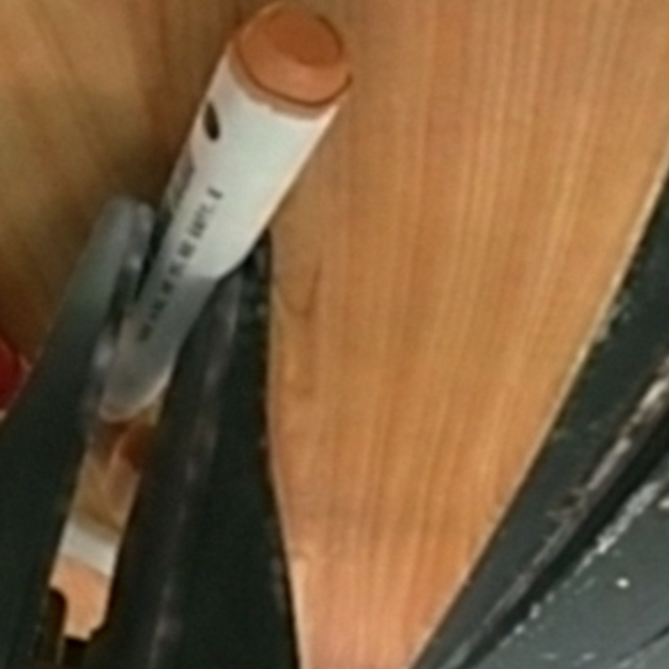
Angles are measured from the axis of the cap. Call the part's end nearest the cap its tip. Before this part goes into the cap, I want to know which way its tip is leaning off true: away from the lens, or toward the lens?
Away from the lens
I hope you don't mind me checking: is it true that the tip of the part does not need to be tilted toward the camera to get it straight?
No
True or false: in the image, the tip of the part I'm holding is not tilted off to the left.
False
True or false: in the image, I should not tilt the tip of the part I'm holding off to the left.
True
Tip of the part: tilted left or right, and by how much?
Left by 5°
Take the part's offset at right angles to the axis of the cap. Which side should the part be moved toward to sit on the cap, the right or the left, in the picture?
right
